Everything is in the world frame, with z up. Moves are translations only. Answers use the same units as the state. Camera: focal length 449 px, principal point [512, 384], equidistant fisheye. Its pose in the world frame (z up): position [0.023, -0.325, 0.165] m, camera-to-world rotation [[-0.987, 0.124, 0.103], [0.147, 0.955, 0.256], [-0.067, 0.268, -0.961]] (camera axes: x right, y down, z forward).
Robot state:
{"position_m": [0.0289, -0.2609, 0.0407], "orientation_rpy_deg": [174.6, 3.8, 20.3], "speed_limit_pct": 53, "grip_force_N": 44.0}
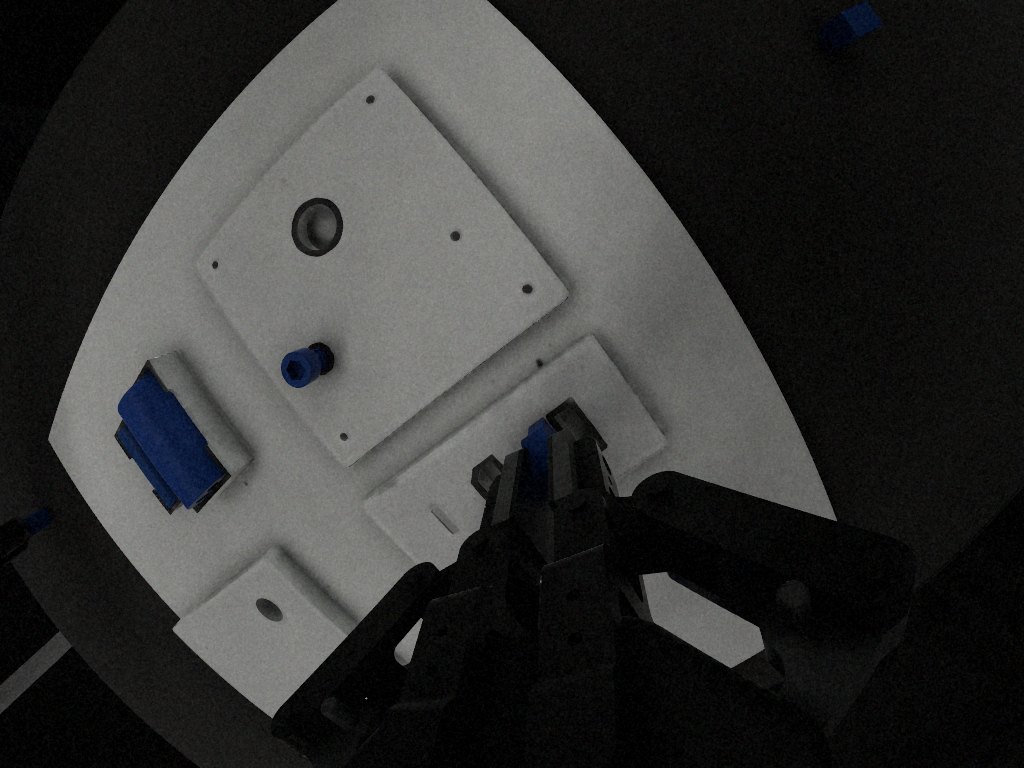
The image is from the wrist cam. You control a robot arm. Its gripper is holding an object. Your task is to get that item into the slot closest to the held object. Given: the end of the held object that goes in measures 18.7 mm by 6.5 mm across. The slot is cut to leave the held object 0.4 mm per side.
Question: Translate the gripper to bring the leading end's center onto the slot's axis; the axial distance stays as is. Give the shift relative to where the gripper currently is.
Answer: [-0.0095, -0.0009, 0.0000]

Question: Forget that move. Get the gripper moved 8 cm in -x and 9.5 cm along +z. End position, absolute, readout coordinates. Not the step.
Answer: [-0.0511, -0.2609, 0.1357]
